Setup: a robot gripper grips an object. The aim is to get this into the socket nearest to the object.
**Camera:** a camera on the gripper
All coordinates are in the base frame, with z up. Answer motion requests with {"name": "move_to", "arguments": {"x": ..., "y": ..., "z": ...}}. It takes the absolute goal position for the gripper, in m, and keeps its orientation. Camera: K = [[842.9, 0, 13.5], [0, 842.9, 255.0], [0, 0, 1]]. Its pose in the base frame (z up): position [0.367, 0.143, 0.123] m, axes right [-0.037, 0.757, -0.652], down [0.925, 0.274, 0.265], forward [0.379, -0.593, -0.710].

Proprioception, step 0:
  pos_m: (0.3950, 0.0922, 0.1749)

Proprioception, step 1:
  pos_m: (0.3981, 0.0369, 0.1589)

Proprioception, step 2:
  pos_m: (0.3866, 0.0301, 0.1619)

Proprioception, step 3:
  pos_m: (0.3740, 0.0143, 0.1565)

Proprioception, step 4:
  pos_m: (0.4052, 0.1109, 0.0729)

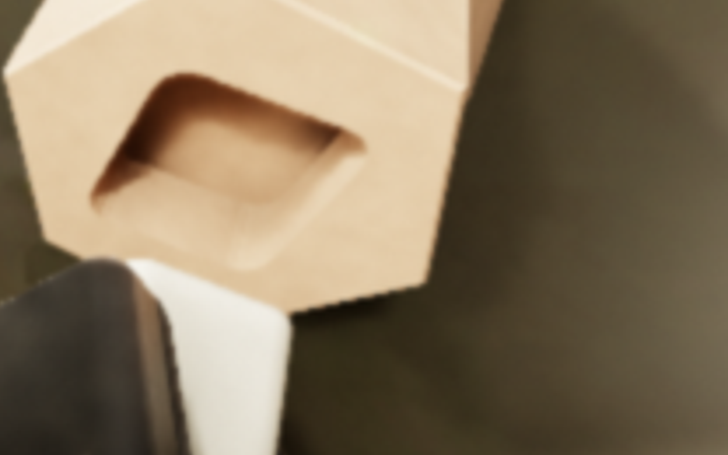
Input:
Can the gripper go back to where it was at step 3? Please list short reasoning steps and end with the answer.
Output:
Now at (0.4052, 0.1109, 0.0729)
Move by (-0.0312, -0.0966, 0.0836)
x: 0.4052 - 0.0312 = 0.3740
y: 0.1109 - 0.0966 = 0.0143
z: 0.0729 + 0.0836 = 0.1565
Final answer: {"name": "move_to", "arguments": {"x": 0.3740, "y": 0.0143, "z": 0.1565}}
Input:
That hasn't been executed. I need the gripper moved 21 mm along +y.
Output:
{"name": "move_to", "arguments": {"x": 0.4052, "y": 0.1319, "z": 0.0729}}
